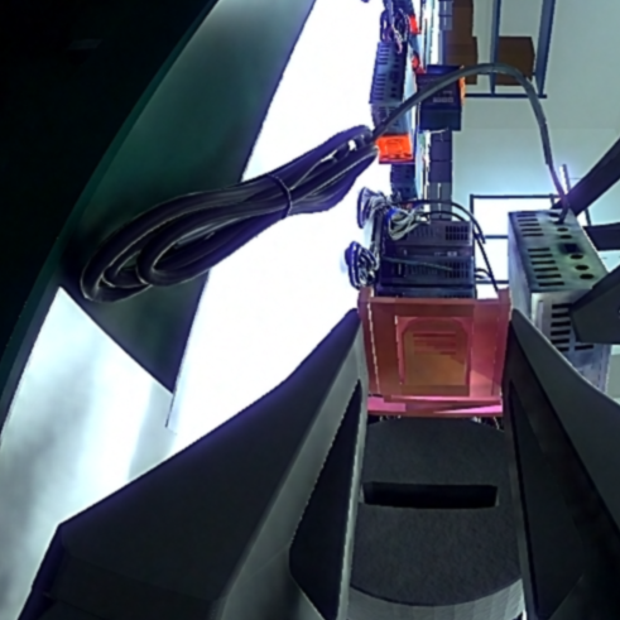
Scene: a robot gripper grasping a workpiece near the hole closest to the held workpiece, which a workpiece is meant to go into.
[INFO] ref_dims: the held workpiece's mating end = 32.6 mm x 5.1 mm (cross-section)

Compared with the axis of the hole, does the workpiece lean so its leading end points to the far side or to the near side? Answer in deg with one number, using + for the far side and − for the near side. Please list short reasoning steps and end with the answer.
Leading end at x=435, y=410
30 mm back along its center line: x=434, y=319
If it were straight, that would be at x=435, y=302
The difference has a component of 14.7 px to the near side
At about 2.56 px/mm, that's 14.7 / 2.56 = 5.7 mm
Its back end leans asin(5.7 / 30) = 11° that way, so its leading end points to the far side
So: 11
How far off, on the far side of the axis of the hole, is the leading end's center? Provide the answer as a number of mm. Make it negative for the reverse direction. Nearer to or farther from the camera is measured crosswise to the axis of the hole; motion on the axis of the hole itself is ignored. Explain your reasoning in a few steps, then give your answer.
Leading end at x=435, y=410, hole at x=428, y=496
Gap along the axis ≈ 33.3 mm
Pushed straight in, it lands at x=436, y=496
Its miss has a component of 0.6 px to the near side
Scale that way ≈ 2.73 px/mm
Offset = 0.6 / 2.73 = 0.2 mm
So: -0.2
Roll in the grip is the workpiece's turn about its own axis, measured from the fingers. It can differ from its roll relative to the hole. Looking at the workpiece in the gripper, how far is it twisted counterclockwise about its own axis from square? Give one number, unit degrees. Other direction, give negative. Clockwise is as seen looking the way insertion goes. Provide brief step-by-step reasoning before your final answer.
Across its leading end, its midline runs from x=364, y=407 to x=507, y=409
Square in the fingers, that would run from x=364, y=409 to x=507, y=408
So it's rolled about 2° clockwise
So: -2
